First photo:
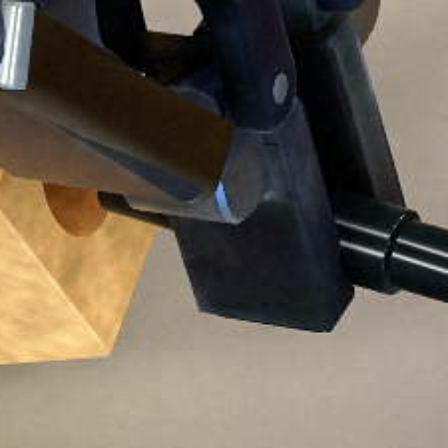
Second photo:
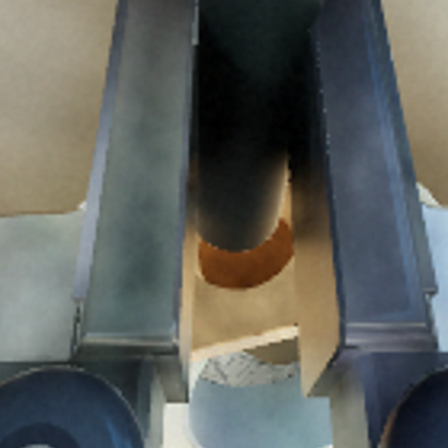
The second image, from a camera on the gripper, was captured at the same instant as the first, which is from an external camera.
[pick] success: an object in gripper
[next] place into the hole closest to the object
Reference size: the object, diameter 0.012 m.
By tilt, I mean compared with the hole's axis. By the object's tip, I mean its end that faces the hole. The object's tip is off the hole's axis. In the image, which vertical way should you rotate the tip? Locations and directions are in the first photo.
Down
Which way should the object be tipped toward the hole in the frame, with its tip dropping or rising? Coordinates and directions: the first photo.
dropping
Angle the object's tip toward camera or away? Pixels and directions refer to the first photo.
away
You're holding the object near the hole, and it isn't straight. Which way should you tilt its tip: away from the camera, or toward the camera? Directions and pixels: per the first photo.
away
